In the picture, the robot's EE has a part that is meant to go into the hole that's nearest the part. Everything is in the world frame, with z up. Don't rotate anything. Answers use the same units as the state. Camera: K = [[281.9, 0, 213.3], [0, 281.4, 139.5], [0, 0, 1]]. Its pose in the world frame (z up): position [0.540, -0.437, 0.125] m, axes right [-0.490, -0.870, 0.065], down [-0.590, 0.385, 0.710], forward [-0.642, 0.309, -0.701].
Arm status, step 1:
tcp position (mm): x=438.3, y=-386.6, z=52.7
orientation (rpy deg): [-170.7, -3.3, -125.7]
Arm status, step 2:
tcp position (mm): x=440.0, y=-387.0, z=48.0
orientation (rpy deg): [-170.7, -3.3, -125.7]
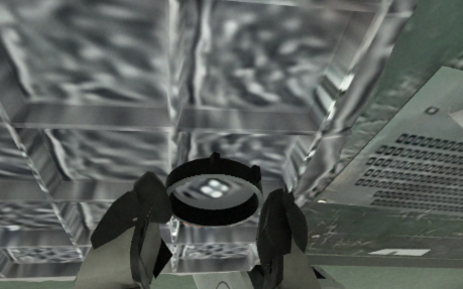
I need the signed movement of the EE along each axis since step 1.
x=1.7, y=-0.4, z=-4.7

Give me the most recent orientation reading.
[-170.7, -3.3, -125.7]

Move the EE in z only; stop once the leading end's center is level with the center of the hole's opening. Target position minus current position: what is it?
x=0.0, y=0.0, z=-10.8

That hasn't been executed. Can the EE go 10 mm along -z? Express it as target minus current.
x=0.0, y=0.0, z=-10.0
